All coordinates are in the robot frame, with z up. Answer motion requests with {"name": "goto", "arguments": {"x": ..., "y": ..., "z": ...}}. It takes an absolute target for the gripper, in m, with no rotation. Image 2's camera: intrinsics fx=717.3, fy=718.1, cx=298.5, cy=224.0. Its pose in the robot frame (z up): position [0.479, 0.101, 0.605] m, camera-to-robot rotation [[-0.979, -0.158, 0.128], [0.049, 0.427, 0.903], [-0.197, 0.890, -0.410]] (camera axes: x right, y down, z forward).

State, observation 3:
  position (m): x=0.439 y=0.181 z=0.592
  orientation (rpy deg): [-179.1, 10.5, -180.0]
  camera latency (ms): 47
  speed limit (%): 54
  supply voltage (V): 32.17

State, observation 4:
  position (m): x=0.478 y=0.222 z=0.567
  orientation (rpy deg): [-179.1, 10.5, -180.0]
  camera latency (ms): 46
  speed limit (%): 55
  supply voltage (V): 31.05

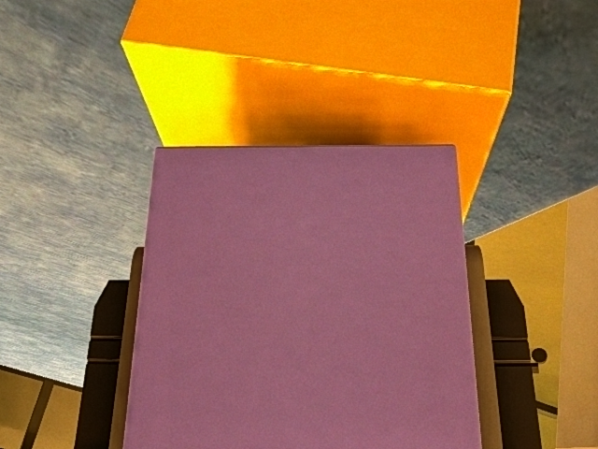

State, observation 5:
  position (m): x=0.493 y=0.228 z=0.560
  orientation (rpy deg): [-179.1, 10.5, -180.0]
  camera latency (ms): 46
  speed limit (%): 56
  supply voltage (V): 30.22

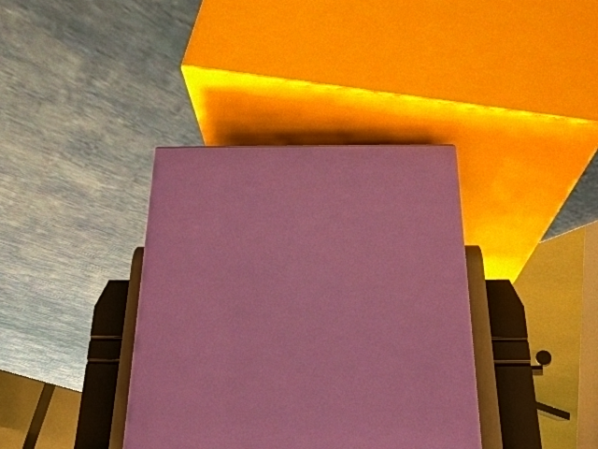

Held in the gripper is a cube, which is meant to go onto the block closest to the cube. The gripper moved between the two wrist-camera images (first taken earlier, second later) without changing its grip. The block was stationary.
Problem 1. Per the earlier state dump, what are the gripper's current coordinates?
x=0.493 y=0.228 z=0.560
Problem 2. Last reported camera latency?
46 ms
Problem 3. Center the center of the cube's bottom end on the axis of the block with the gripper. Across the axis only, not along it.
{"name": "goto", "arguments": {"x": 0.480, "y": 0.232, "z": 0.560}}
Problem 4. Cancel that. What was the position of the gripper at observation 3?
x=0.439 y=0.181 z=0.592
